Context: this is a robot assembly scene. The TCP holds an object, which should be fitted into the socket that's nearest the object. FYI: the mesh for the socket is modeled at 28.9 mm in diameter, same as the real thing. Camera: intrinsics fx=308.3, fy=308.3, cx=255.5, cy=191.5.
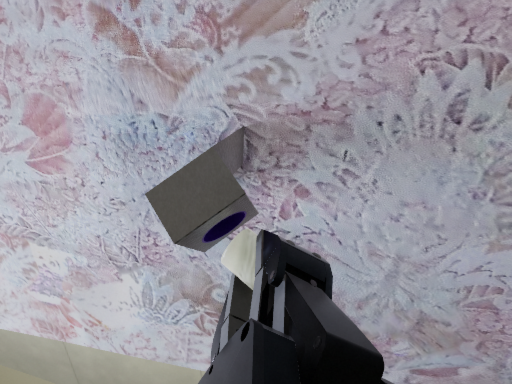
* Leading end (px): (234, 244)
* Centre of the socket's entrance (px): (224, 227)
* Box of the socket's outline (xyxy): [203, 212, 244, 241]
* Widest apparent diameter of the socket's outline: 49 px
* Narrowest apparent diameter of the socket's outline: 13 px
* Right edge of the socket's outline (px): (245, 213)
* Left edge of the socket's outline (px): (204, 241)
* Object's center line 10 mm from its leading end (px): (247, 255)
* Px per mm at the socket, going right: 1.7
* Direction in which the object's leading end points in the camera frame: [-0.77, -0.58, 0.27]
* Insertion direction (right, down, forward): [-0.56, -0.77, 0.31]
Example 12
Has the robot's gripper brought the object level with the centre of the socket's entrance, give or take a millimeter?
No
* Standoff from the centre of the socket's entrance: 12 mm
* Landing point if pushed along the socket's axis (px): (223, 228)
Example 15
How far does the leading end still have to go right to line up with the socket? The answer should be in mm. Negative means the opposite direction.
+1
